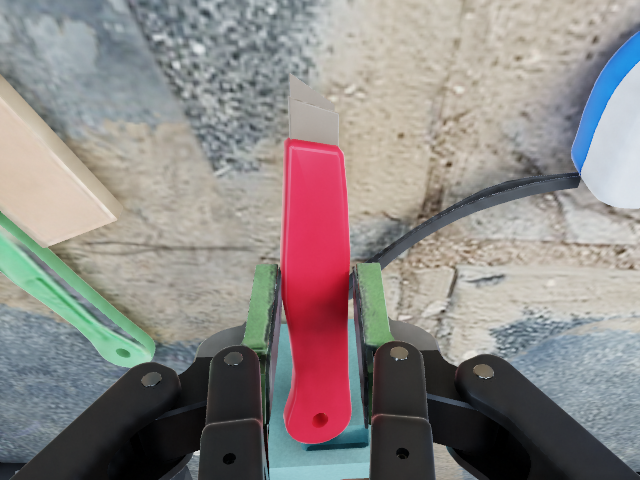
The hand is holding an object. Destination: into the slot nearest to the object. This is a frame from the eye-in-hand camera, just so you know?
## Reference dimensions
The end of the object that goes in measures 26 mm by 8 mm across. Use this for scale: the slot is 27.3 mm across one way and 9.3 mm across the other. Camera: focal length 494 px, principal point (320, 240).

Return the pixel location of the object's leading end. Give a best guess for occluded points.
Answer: (318, 437)
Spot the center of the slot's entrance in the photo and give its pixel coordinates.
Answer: (335, 437)
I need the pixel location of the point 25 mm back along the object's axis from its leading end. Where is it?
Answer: (316, 391)
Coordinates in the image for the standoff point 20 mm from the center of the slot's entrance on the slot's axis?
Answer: (330, 413)
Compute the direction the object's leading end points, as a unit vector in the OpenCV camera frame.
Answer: [0.02, 0.87, 0.49]
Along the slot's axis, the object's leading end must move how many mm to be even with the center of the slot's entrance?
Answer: 2.9 mm
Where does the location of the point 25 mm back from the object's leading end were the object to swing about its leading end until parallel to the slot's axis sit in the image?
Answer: (310, 405)
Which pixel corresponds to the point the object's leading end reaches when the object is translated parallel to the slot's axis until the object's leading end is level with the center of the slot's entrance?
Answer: (318, 440)
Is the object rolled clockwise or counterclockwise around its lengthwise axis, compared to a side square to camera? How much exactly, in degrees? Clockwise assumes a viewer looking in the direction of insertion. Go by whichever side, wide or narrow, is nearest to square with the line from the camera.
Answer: 12 deg counterclockwise
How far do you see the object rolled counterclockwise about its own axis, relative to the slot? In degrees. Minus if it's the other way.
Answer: 13
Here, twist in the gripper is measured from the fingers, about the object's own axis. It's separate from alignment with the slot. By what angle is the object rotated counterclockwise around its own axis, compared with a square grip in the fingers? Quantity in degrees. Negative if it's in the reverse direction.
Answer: 13
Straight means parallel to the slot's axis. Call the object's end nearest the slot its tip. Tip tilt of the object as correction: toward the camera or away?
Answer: As correction, the tip should be tilted 13° away from the camera.
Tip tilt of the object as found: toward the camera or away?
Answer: As found, the tip is tilted 13° toward the camera.
